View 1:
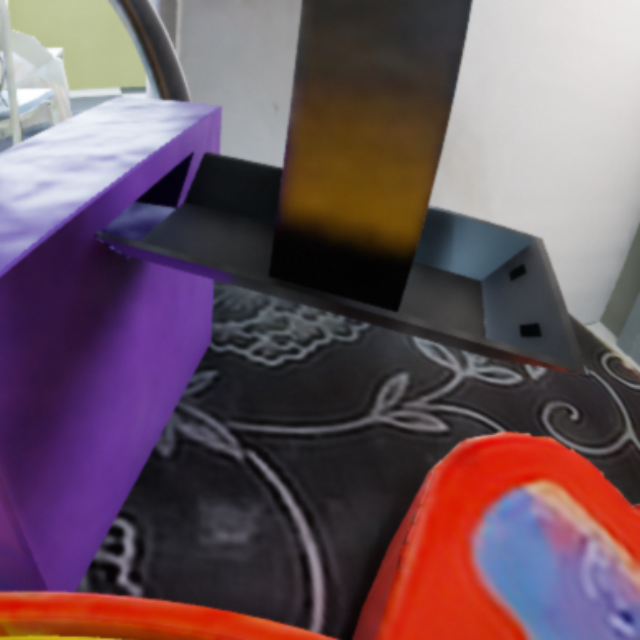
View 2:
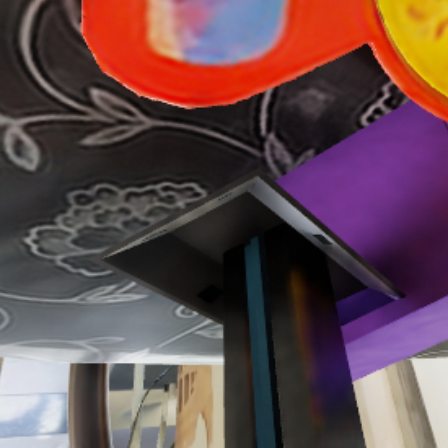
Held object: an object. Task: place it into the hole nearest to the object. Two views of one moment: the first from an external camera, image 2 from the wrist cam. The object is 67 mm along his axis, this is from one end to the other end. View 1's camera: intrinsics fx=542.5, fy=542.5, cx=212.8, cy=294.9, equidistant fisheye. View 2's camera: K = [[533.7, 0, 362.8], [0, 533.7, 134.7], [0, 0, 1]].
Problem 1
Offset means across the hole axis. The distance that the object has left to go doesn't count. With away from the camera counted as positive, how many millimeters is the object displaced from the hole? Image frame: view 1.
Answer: -2 mm
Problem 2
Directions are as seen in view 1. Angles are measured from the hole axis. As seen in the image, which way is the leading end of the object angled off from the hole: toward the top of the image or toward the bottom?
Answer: top
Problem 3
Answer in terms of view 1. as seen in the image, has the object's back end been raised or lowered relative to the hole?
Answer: it's been lowered.
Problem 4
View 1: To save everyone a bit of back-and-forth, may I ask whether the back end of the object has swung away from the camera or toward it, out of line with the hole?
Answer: Toward
